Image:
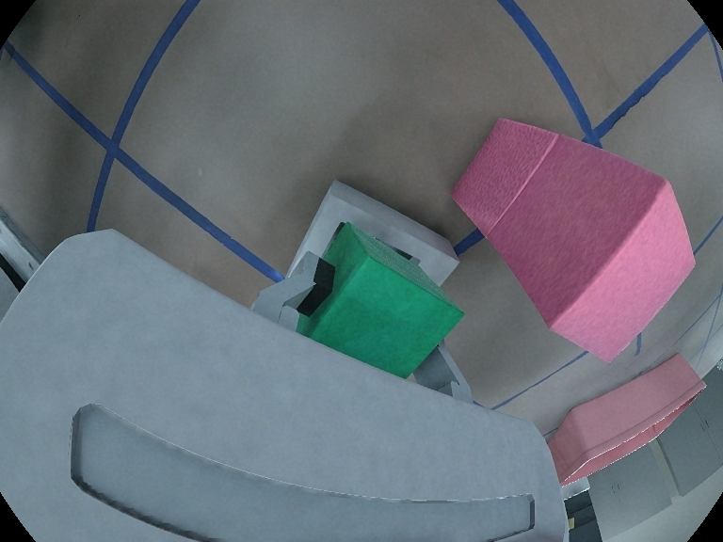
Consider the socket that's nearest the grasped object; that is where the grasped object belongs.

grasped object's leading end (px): x=357, y=285
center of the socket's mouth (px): x=358, y=277
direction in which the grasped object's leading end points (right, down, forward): [-0.15, -0.37, 0.92]
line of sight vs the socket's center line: 36°
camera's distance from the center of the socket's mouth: 17.4 cm
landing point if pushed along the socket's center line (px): x=357, y=263
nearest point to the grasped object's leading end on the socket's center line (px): x=358, y=300
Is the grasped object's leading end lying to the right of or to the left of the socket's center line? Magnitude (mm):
left, 1 mm
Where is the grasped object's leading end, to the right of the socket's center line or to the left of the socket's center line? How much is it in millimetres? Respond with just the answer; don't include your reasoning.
left, 1 mm
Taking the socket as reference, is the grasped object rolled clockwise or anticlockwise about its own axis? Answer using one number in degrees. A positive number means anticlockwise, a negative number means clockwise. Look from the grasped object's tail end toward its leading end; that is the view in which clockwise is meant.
-7
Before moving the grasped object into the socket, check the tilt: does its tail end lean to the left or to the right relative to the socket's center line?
right
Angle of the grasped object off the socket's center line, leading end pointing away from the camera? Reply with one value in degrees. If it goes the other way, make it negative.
12
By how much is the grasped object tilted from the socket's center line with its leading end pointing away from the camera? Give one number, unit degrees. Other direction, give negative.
12
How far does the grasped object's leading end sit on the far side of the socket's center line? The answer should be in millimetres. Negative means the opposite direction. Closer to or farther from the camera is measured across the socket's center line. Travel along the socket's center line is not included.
-10
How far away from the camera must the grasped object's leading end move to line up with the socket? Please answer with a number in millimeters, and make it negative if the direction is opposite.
10
